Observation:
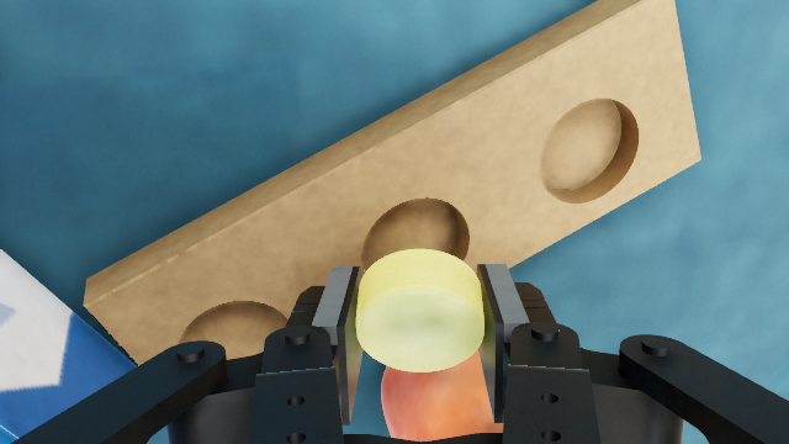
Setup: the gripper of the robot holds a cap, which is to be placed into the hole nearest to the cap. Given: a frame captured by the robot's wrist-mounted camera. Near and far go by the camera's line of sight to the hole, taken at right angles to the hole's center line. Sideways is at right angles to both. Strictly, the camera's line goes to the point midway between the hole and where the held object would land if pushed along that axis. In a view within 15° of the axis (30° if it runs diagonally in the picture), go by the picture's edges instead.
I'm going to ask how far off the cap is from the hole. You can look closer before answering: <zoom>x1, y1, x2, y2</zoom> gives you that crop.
<zoom>230, 144, 530, 444</zoom>
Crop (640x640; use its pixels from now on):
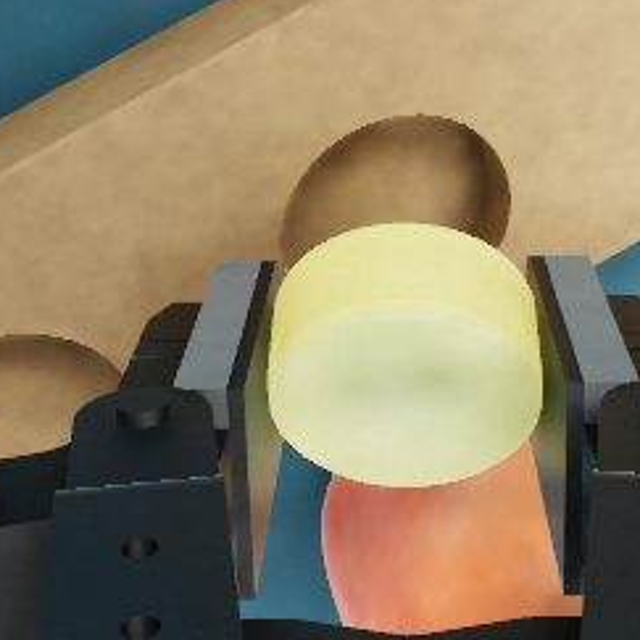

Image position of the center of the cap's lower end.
[404, 312]

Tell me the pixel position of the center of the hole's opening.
[397, 225]

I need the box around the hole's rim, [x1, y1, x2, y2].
[280, 114, 510, 327]

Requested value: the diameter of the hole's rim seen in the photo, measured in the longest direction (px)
244

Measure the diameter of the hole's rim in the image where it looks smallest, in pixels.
197

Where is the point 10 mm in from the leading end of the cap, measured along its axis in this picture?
[404, 380]

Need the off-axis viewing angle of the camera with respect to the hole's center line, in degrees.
36

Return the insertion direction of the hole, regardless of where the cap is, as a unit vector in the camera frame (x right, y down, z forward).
[-0.31, -0.45, 0.84]

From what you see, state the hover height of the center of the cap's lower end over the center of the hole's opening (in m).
0.019

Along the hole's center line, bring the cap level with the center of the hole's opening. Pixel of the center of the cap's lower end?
[352, 229]

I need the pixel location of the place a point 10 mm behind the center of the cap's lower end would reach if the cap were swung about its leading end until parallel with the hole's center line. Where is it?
[436, 362]

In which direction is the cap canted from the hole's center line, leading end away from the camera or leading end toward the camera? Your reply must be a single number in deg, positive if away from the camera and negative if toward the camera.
-2

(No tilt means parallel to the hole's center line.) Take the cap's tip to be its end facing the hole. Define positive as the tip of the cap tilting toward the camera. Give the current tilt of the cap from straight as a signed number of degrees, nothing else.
2

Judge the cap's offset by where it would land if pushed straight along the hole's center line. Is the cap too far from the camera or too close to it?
Too close to the camera, by 3 mm.

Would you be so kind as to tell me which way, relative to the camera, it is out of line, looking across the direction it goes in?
Toward the camera

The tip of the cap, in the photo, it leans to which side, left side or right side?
right

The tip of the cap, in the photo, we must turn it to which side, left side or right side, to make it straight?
left

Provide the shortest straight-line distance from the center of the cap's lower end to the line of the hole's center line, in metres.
0.006
